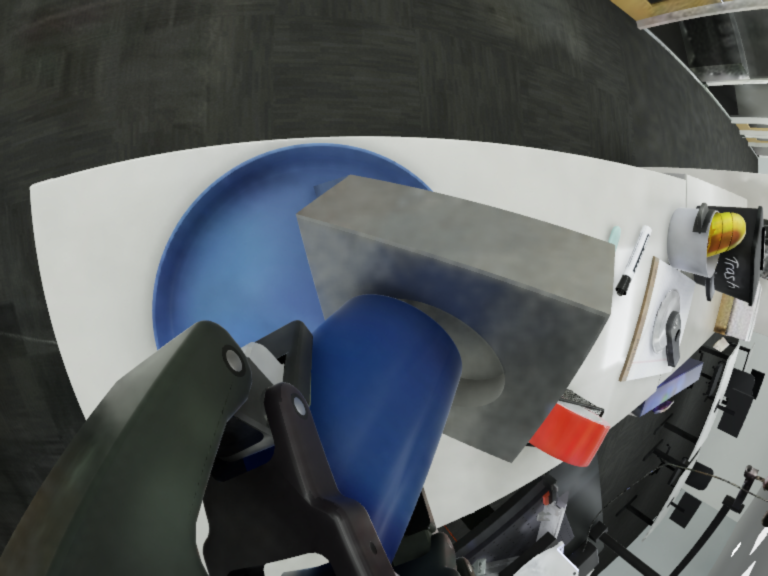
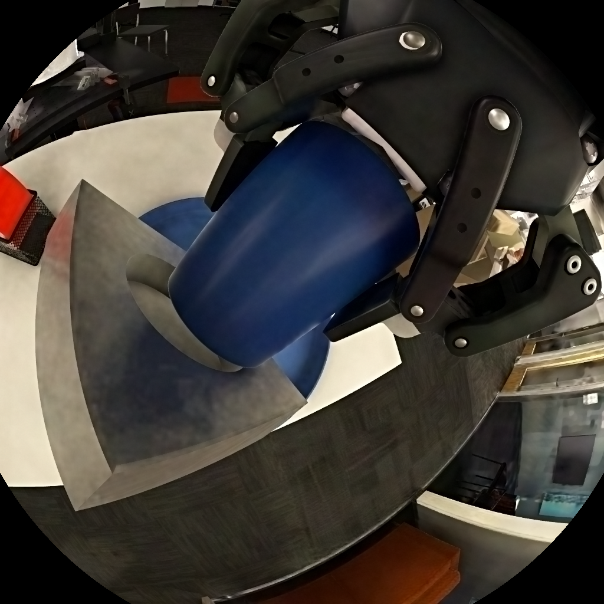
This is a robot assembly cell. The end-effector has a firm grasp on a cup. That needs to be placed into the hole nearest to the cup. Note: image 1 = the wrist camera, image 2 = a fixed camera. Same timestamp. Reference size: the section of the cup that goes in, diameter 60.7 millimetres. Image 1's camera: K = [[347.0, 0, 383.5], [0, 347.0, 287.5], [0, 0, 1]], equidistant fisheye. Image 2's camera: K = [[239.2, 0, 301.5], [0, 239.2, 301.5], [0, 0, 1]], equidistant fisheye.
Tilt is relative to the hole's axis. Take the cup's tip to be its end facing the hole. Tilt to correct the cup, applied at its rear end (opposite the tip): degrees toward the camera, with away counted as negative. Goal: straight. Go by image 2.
-3°
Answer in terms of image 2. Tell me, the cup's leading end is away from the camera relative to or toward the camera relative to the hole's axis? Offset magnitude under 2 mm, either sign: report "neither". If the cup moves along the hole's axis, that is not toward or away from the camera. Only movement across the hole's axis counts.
Away
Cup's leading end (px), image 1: [398, 345]
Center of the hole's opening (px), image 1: [429, 359]
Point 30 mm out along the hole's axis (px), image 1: [393, 416]
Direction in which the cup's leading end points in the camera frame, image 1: [0.48, -0.61, 0.63]
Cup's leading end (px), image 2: [216, 318]
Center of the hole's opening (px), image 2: [190, 308]
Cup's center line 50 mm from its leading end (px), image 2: [297, 240]
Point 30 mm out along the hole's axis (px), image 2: [239, 257]
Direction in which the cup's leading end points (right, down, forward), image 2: [-0.73, 0.67, 0.07]
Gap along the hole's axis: 3 mm
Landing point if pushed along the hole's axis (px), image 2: [213, 322]
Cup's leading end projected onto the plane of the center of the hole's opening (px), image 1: [401, 341]
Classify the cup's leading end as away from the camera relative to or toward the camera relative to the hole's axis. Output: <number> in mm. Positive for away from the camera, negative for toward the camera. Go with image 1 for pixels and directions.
0
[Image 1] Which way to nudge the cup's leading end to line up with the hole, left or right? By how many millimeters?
Right, 14 mm
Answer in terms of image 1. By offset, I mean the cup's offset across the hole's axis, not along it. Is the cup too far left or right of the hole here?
left
